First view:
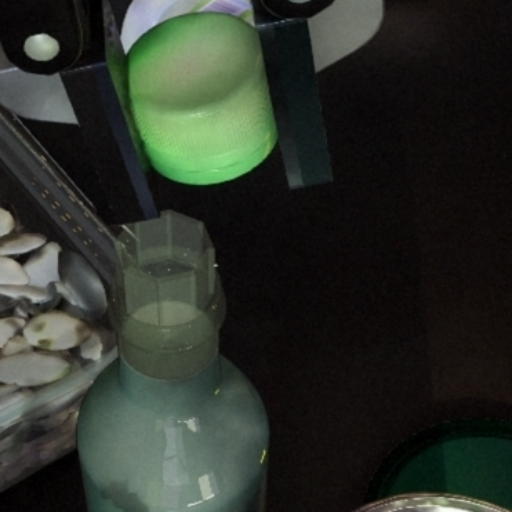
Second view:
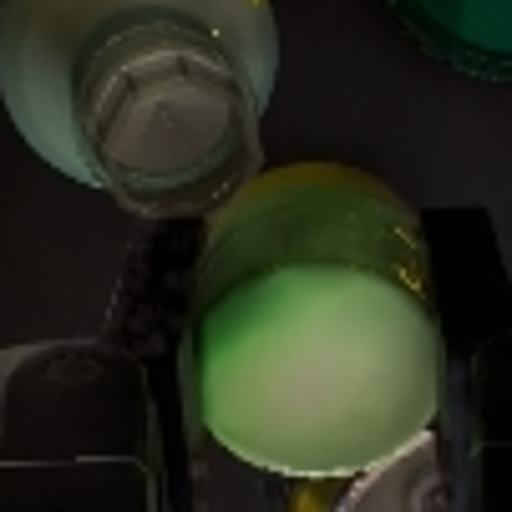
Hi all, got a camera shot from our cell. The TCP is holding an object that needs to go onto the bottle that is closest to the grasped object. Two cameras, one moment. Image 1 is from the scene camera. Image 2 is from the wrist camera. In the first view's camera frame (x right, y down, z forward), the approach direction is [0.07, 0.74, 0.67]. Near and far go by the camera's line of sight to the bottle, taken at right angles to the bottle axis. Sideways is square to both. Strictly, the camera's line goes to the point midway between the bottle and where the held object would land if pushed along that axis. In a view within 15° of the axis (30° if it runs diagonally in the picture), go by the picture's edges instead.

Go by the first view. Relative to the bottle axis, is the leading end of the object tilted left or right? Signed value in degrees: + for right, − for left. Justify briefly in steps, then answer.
Leading end at [210, 130]
10 mm back along its center line: [200, 91]
If it were straight, that would be at [210, 86]
The difference has a component of 10.5 px left
At about 5.86 px/mm, that's 10.5 / 5.86 = 1.8 mm
Its rear end leans asin(1.8 / 10) = 10° that way, so its leading end points right
So: +10
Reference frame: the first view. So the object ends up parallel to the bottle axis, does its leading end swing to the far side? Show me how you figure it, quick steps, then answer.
If it were straight, the object would be seen about 49° from end-on
It's seen about 43° from end-on
Its rear end leans 49 - 43 = 6° to the near side, so its leading end points to the far side
So: no
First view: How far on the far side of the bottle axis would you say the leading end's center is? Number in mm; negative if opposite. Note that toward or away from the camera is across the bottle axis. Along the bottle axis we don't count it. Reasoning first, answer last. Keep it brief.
The first view: leading end at [210, 130], bottle at [163, 245]
The second view: leading end at [313, 292], bottle at [183, 154]
Let g be the gap along the axis, d the offset away from the first view's camera, and s the offset to the right in the first view
s ≈ 9.4 mm
In the first view it looks 20.0 mm out along the axis: 0.68 g + 0.73 d - 0.02 s = 20.0
In the second view it looks 19.0 mm out along the axis: 0.28 g - 0.88 d + 0.38 s = 19.0
Solving: g = 36.2 mm, d = -6.0 mm
So: -6.0
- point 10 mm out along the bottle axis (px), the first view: [162, 211]
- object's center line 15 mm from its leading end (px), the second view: [316, 360]
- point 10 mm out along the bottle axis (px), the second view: [192, 175]
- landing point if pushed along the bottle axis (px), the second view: [257, 197]
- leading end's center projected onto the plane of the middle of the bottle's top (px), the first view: [210, 266]
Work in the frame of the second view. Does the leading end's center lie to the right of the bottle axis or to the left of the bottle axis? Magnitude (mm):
right, 5.8 mm
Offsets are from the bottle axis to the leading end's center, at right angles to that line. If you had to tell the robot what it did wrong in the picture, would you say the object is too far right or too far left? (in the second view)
I'd say it's too far right.
